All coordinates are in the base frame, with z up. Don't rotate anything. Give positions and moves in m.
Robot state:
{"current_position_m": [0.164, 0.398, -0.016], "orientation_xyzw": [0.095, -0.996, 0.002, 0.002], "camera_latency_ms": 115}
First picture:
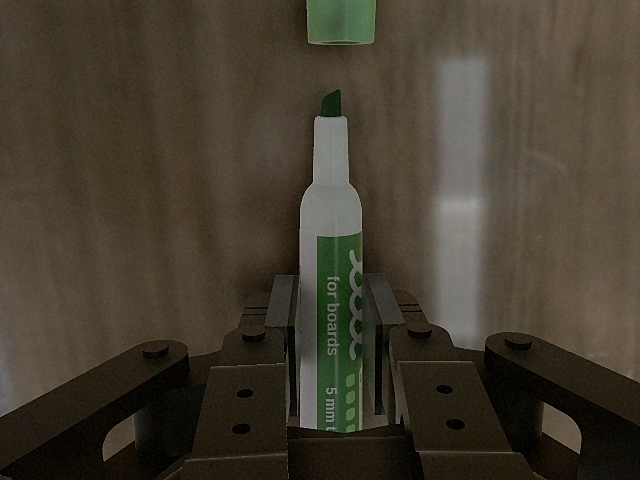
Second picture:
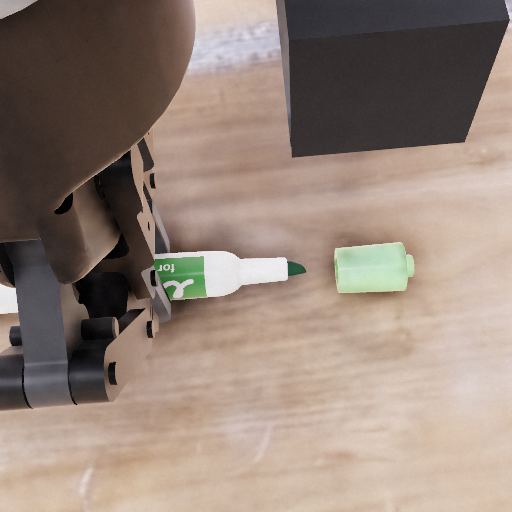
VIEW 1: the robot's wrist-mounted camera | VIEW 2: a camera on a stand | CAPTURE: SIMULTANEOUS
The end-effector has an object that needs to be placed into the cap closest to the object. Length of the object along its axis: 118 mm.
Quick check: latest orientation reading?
[0.095, -0.996, 0.002, 0.002]

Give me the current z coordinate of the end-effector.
-0.016
